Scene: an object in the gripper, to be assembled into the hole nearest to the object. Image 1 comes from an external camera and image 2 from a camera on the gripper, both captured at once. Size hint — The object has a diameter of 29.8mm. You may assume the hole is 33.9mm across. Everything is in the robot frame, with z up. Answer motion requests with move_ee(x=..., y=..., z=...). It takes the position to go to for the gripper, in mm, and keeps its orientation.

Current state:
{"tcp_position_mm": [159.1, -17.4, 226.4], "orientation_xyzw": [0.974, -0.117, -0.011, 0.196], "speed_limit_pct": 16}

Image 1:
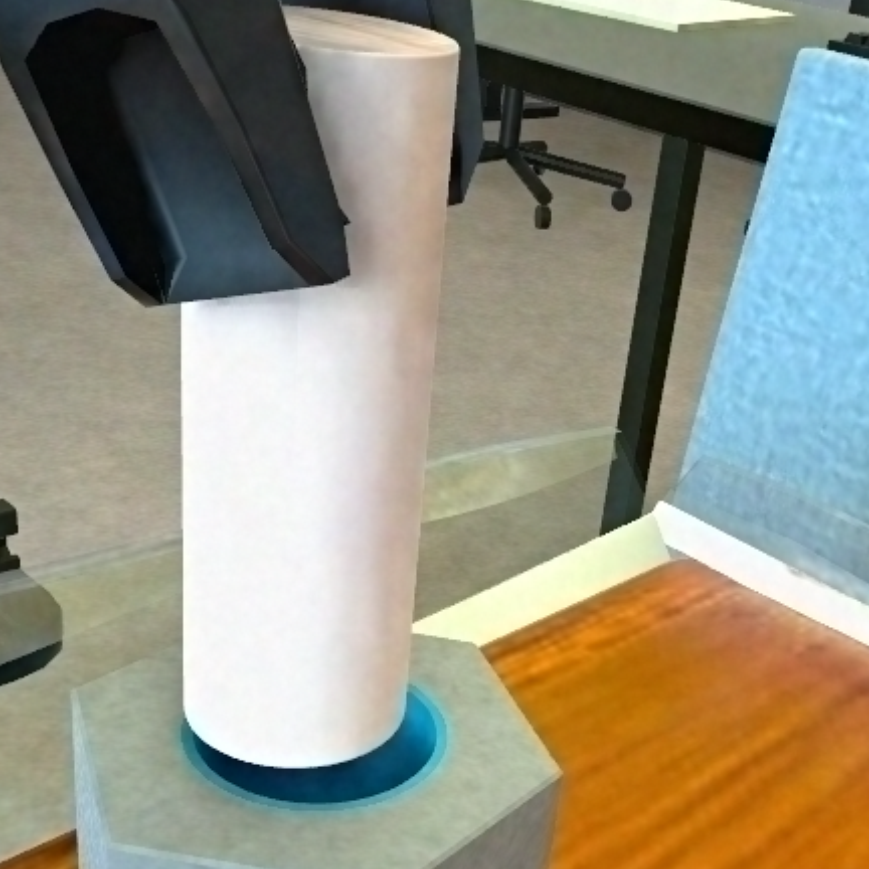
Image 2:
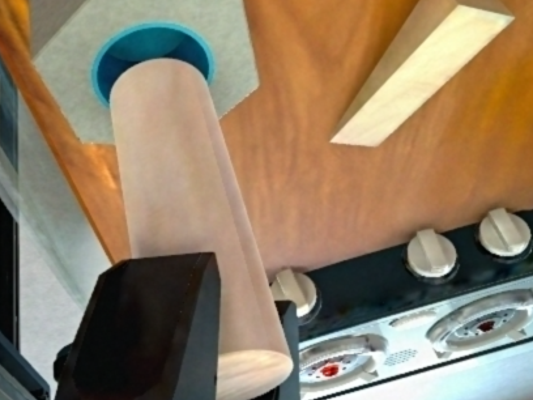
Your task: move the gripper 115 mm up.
move_ee(x=159.1, y=-17.4, z=341.4)
